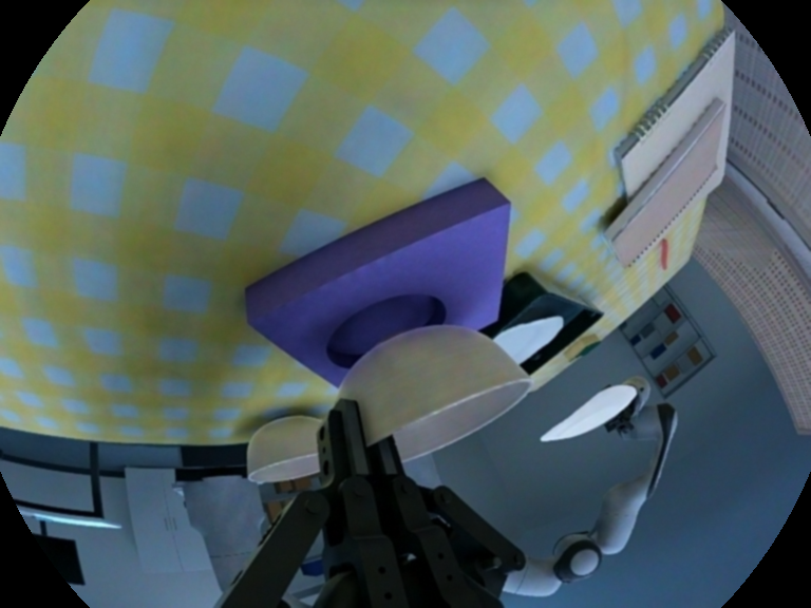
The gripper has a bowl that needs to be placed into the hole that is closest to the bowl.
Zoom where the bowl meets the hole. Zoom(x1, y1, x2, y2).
zoom(250, 180, 540, 470)
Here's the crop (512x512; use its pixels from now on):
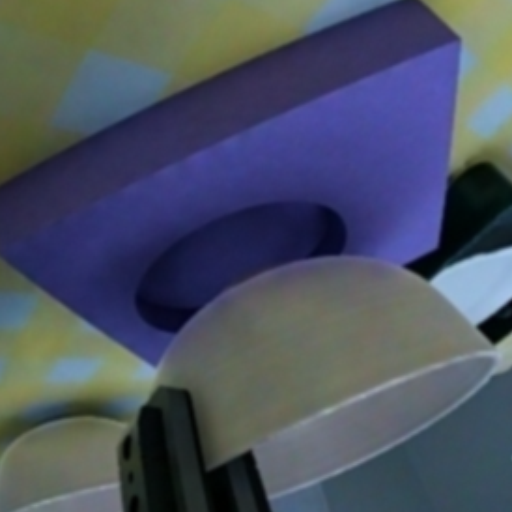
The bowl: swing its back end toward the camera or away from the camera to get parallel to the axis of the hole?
Away
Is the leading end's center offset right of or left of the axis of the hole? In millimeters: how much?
Right, 4.3 mm
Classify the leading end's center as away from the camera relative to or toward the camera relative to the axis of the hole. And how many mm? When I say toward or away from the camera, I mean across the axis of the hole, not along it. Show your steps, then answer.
Leading end at [268, 300], hole at [244, 276]
Gap along the axis ≈ 14.8 mm
Pushed straight in, it lands at [253, 267]
Its miss has a component of 5.4 px toward the camera
Scale that way ≈ 1.27 px/mm
Offset = 5.4 / 1.27 = 4.3 mm
So: Toward, 4.3 mm
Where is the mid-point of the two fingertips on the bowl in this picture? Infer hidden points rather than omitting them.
[180, 429]
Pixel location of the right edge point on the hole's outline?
[346, 232]
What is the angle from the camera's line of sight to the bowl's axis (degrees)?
64°
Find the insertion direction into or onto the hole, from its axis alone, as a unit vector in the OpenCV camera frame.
[-0.38, -0.76, 0.53]
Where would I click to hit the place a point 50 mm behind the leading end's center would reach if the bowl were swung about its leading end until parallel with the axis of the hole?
[326, 427]
